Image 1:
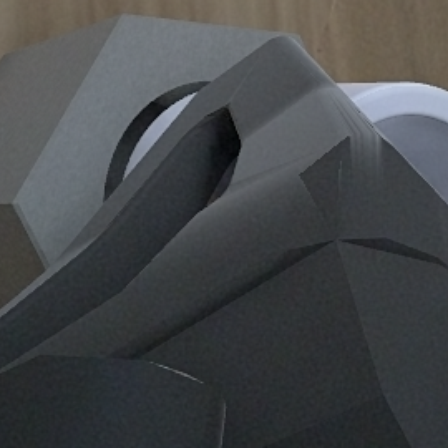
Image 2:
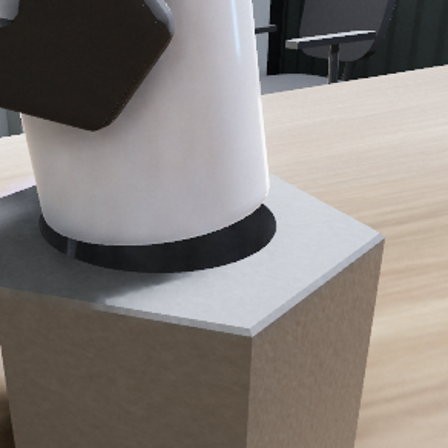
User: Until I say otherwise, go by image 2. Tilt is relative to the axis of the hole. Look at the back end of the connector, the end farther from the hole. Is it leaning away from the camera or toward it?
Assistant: Away
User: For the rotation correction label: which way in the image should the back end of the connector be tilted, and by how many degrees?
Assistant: Right, 7°
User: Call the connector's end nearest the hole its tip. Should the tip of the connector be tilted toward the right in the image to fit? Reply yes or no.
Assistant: no
